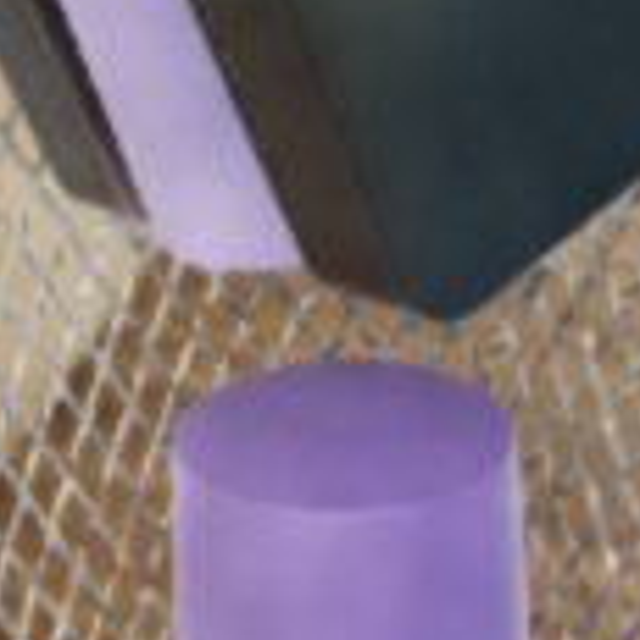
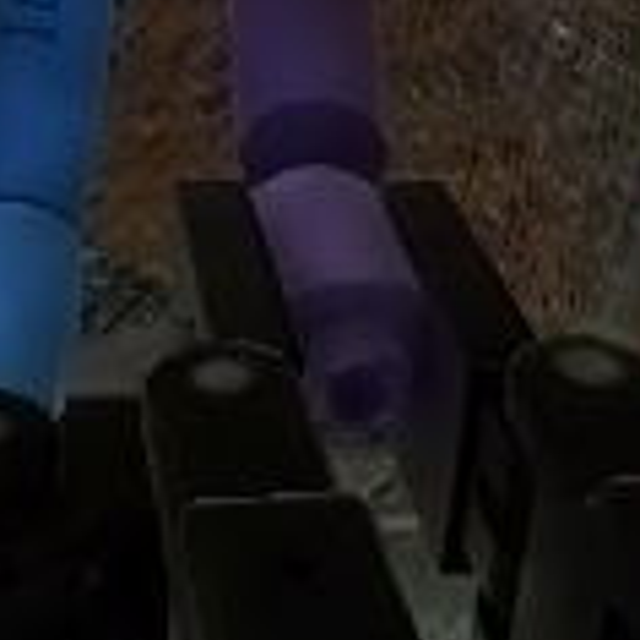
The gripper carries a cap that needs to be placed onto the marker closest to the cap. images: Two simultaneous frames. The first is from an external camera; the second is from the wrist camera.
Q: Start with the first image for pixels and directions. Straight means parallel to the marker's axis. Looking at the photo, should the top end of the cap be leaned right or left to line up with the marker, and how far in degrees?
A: Right, 14°
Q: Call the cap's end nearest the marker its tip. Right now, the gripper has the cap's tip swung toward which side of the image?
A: Right
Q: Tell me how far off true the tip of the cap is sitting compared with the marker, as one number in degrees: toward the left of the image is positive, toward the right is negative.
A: -14°
